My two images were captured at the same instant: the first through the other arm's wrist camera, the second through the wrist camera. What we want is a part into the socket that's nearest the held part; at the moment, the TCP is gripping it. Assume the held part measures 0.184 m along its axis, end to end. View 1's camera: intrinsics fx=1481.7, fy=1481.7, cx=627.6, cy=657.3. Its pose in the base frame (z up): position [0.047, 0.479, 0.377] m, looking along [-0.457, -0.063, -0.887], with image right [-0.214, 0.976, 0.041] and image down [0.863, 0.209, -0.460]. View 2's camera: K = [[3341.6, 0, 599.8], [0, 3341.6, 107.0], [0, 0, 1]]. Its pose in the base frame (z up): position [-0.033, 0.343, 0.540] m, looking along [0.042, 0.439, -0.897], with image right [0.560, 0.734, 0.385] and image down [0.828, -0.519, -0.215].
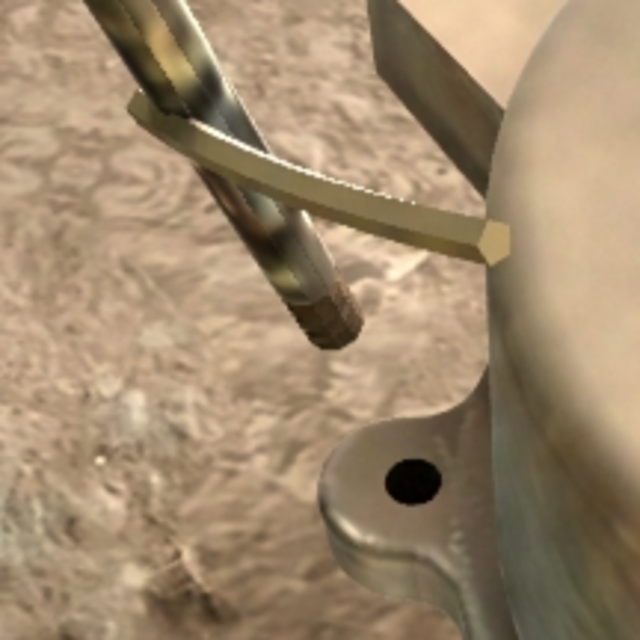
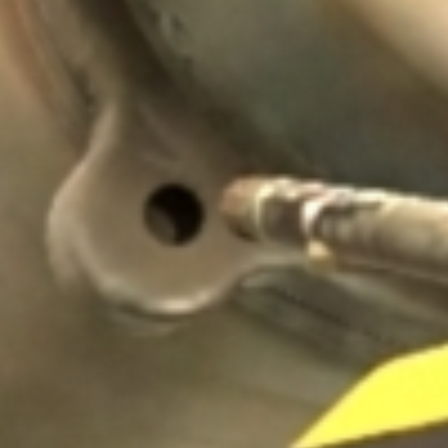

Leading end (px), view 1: (336, 327)
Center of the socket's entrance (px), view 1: (413, 481)
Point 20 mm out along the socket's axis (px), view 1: (394, 358)
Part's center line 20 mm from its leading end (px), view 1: (247, 183)
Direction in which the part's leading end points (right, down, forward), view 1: [0.15, 0.33, 0.93]
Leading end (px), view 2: (249, 208)
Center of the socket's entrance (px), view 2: (173, 215)
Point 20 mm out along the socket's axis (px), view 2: (236, 172)
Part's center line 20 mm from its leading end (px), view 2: (317, 219)
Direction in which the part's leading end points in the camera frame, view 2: [-0.36, -0.02, 0.93]
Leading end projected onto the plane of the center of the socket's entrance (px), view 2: (163, 264)
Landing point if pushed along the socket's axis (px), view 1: (371, 499)

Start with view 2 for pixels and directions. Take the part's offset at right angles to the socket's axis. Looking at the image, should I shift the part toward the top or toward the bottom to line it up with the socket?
Shift it toward the top of the image.

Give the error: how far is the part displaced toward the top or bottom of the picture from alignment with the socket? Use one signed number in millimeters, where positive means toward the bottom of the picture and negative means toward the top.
+4.6 mm

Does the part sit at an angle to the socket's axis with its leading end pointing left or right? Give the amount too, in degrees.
Right, 1°

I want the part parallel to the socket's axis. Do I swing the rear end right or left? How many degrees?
Right, 1°

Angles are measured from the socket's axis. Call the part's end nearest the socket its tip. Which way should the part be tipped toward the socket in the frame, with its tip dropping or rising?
dropping

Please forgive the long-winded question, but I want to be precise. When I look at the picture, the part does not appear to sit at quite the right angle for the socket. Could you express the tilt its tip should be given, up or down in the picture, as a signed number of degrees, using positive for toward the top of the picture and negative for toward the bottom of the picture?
-13°
